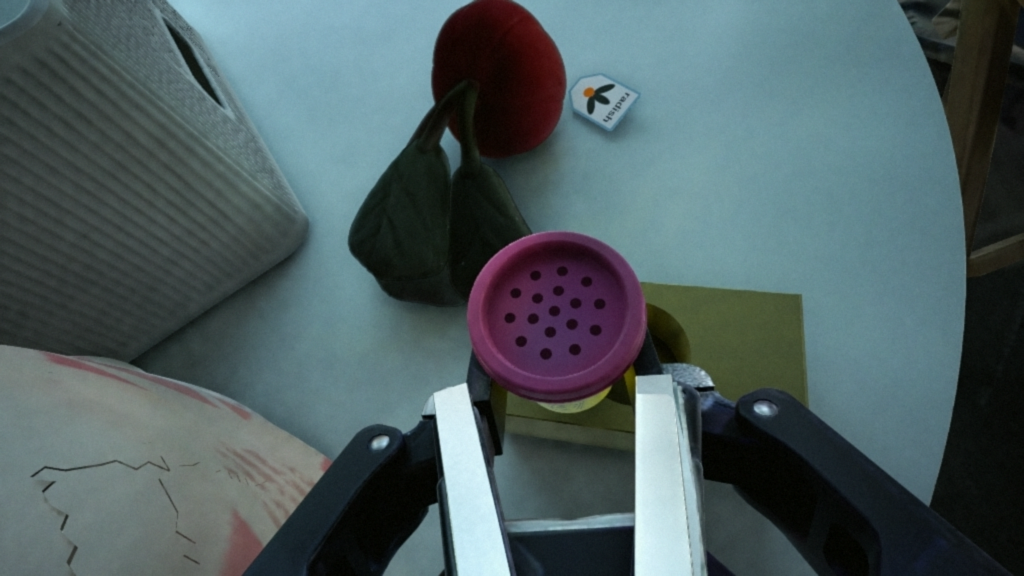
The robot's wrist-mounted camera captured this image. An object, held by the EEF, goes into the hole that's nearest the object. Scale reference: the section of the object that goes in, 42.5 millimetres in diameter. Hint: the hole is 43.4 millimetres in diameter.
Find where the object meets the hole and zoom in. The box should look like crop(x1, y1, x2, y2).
crop(330, 110, 740, 520)
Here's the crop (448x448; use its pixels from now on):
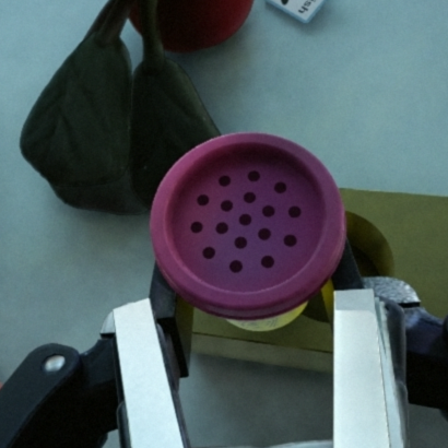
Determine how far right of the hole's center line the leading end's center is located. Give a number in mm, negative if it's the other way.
-25.7
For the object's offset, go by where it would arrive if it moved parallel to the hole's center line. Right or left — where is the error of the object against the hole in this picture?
Left
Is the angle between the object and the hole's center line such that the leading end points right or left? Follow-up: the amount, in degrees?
0°
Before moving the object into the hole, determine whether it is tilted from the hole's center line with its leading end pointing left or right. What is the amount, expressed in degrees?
0°
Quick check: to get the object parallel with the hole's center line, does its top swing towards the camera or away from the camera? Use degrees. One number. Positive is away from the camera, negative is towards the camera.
-1
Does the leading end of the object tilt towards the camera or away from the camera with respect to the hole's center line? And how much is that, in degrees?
1° towards
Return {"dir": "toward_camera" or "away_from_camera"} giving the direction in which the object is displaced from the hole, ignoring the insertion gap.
{"dir": "toward_camera"}
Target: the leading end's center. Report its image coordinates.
[259, 277]
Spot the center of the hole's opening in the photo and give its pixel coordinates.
[331, 263]
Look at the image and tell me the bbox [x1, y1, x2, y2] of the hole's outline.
[272, 209, 394, 323]
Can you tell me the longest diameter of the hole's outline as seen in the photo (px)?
123
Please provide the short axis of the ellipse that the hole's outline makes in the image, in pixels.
113
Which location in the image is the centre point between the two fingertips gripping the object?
[251, 248]
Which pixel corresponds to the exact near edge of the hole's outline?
[336, 323]
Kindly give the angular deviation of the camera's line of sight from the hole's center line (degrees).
18
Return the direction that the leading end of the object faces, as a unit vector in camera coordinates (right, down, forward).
[0.17, 0.43, 0.89]
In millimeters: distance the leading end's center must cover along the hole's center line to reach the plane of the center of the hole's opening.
13.2 mm
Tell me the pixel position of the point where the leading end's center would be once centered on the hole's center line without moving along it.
[333, 251]
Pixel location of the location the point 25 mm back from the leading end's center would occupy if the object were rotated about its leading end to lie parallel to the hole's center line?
[252, 254]
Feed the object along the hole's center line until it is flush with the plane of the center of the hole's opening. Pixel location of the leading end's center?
[261, 287]
